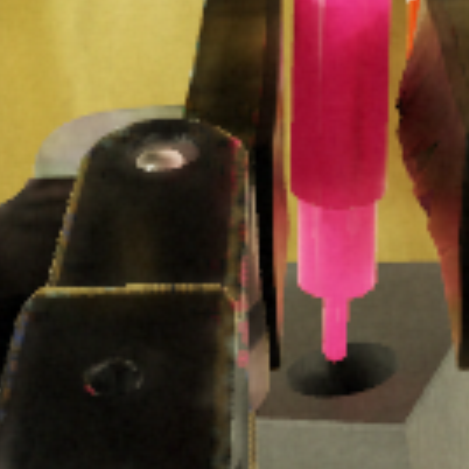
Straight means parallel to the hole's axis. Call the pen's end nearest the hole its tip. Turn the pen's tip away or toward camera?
toward

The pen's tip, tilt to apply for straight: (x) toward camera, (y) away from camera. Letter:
x

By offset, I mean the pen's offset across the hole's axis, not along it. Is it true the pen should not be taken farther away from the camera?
No

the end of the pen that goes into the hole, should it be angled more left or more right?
right

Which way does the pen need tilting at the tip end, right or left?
Right

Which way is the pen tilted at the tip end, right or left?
Left
